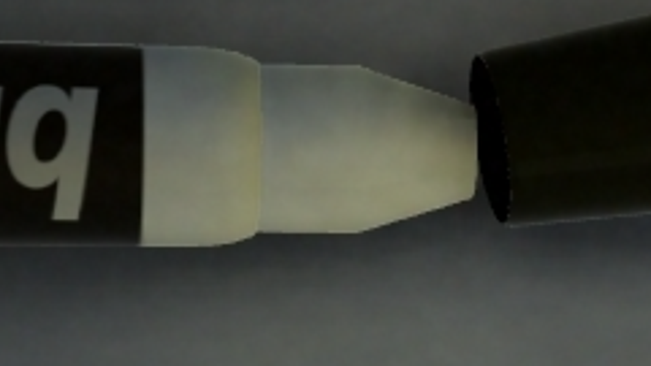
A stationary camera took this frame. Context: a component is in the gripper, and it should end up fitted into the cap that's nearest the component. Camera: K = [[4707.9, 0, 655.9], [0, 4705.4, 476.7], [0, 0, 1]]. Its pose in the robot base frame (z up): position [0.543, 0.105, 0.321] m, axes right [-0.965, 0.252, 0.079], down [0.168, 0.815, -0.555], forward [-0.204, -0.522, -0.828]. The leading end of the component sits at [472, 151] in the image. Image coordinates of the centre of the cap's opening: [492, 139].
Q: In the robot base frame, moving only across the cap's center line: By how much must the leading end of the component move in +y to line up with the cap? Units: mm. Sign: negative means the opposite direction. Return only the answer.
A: 0
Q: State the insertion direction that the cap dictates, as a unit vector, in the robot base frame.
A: [-1.00, 0.00, 0.00]
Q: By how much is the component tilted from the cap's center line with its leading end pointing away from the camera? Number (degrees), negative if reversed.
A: -5
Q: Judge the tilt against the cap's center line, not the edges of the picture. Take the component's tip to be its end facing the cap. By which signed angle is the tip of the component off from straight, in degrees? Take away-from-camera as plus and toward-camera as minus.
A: -5°
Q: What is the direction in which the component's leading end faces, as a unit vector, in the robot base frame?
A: [-0.98, 0.19, -0.04]
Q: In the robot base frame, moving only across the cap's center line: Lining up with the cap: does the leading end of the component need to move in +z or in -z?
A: +z
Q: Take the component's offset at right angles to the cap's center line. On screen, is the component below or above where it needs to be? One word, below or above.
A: below
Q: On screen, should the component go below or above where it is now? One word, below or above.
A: above
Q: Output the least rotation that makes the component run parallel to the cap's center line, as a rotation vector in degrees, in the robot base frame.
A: [0, 2, 11]
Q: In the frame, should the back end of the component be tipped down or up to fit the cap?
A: down
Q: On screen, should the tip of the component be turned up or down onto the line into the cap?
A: up
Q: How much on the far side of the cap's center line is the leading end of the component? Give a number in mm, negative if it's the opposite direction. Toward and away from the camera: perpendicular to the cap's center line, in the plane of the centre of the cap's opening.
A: 1
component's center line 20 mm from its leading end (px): [241, 147]
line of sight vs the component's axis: 84°
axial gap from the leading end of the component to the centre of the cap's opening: 2 mm
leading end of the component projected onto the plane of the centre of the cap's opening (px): [491, 148]
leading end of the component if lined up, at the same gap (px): [474, 142]
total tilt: 11°
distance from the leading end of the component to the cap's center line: 2 mm
